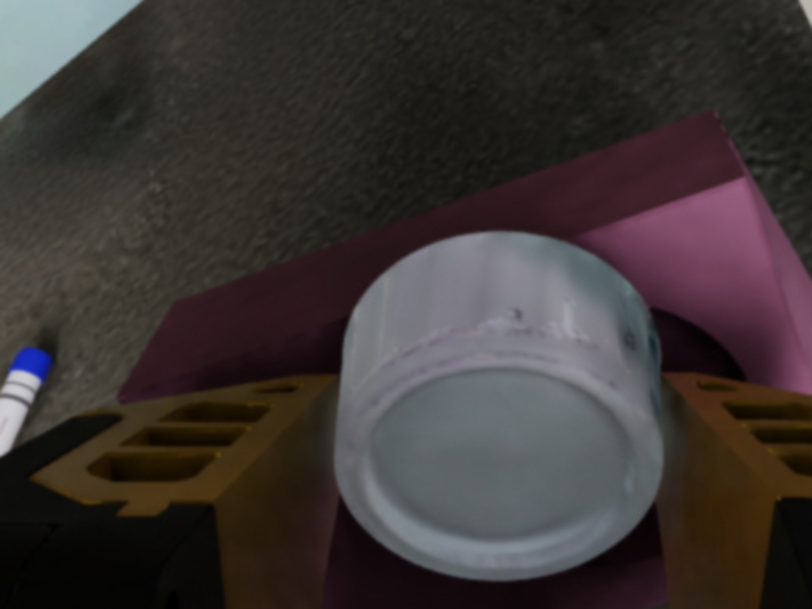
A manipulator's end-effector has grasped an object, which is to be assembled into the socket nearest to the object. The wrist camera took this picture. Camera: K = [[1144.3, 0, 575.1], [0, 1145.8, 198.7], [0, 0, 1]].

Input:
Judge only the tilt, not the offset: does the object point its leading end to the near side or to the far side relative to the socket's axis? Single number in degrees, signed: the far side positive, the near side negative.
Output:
-9

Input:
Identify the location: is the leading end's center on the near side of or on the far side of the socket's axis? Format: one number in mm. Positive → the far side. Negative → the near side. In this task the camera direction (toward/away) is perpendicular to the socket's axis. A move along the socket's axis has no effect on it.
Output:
-20

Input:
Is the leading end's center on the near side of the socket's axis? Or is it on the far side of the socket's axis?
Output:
near side

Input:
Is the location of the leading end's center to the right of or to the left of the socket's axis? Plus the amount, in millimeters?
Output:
14 mm left

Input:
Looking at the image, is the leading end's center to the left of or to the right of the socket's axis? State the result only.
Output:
left
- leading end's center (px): (503, 360)
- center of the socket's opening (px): (601, 441)
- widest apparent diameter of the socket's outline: 315 px
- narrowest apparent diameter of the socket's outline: 264 px
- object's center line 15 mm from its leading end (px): (500, 432)
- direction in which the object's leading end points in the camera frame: [-0.03, -0.53, 0.85]
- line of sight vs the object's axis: 40°
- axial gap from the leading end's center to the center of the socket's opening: 7 mm
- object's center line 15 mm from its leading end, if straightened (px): (500, 418)
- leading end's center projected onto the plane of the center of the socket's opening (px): (503, 337)
